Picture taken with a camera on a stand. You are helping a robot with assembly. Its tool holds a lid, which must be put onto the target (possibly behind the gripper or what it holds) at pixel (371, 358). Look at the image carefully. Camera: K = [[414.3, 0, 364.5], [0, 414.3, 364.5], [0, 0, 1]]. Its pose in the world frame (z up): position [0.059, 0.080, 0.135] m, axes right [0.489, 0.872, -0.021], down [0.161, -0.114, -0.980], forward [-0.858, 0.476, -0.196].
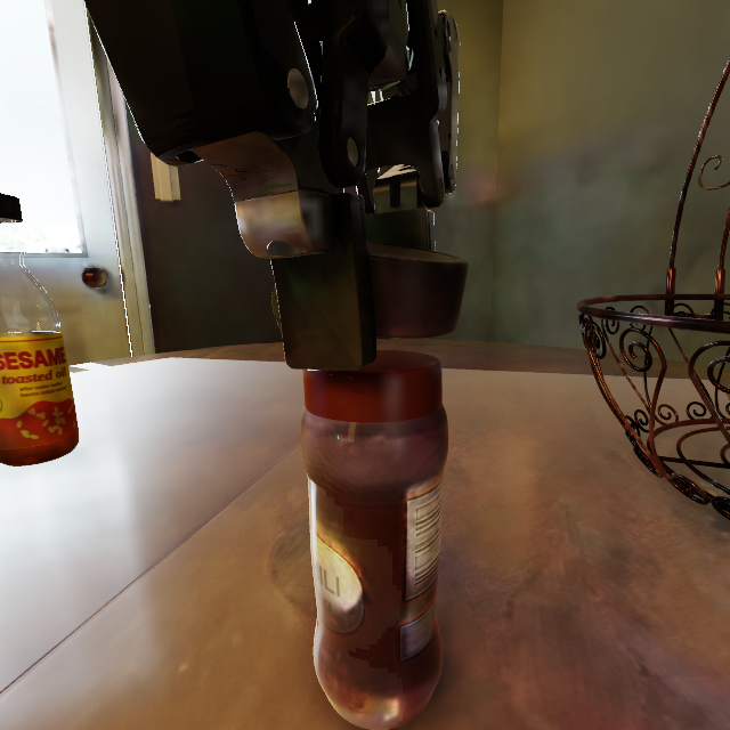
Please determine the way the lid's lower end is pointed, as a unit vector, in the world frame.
[-0.20, -0.04, -0.98]
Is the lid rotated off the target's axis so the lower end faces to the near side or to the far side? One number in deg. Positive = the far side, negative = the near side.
9
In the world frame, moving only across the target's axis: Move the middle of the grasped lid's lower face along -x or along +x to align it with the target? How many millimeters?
0.2 mm +x
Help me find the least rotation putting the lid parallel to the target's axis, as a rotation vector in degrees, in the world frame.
[2, -12, 0]
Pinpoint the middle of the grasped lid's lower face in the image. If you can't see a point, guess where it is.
(370, 314)
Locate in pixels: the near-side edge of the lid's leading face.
(369, 338)
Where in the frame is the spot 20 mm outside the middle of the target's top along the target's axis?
(370, 290)
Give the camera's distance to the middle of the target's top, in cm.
12.4 cm
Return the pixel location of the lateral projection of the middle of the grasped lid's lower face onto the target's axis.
(370, 314)
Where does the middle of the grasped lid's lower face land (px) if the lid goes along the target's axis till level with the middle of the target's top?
(371, 358)
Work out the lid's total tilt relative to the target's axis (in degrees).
12
